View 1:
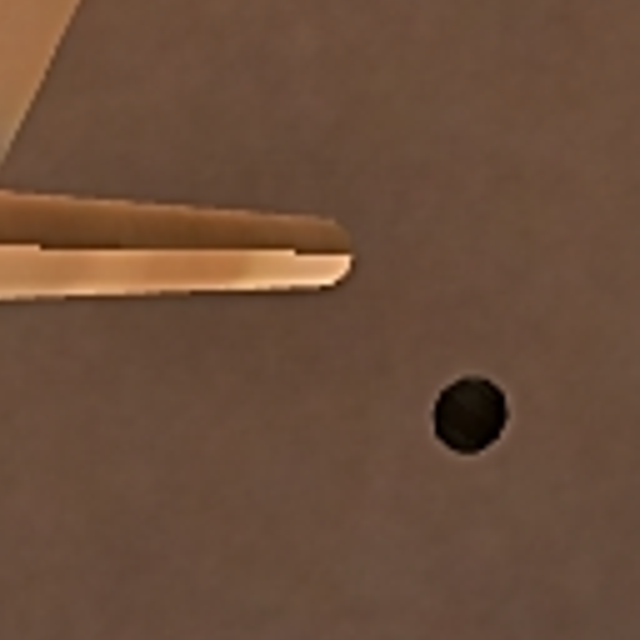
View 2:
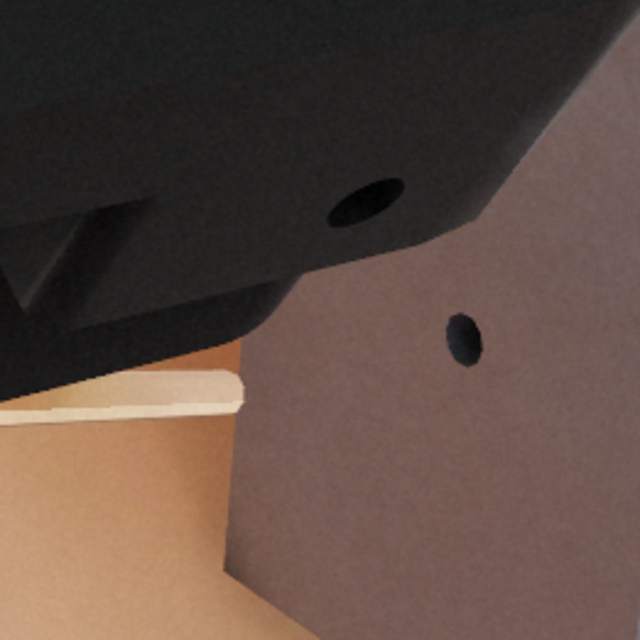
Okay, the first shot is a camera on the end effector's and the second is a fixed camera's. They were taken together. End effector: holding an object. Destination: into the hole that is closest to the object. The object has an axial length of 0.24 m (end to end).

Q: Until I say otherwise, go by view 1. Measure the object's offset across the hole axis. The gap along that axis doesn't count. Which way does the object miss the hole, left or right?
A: right
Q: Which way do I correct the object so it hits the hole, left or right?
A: left
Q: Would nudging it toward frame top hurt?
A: Yes
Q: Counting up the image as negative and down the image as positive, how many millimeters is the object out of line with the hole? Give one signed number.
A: -3 mm
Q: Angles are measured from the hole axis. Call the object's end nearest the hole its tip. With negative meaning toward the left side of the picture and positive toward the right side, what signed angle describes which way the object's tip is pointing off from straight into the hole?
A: -9.6°
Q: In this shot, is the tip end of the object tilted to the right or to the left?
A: It's tilted to the left.
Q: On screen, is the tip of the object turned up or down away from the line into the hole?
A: up
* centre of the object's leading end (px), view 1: [319, 251]
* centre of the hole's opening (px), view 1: [470, 415]
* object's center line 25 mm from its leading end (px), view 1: [207, 249]
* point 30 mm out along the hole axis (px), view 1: [271, 272]
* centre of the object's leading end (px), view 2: [225, 393]
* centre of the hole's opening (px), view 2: [464, 340]
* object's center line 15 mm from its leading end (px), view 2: [114, 396]
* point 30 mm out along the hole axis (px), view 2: [197, 411]
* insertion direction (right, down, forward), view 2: [0.70, -0.20, 0.68]
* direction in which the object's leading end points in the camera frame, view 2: [0.47, 0.00, 0.88]
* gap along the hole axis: 25 mm
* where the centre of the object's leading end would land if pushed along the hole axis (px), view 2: [443, 335]
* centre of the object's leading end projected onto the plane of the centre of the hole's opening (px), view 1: [479, 371]
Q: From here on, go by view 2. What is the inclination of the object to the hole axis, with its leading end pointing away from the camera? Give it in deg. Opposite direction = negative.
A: +19.5
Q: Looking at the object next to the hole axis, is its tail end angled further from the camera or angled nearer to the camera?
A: nearer
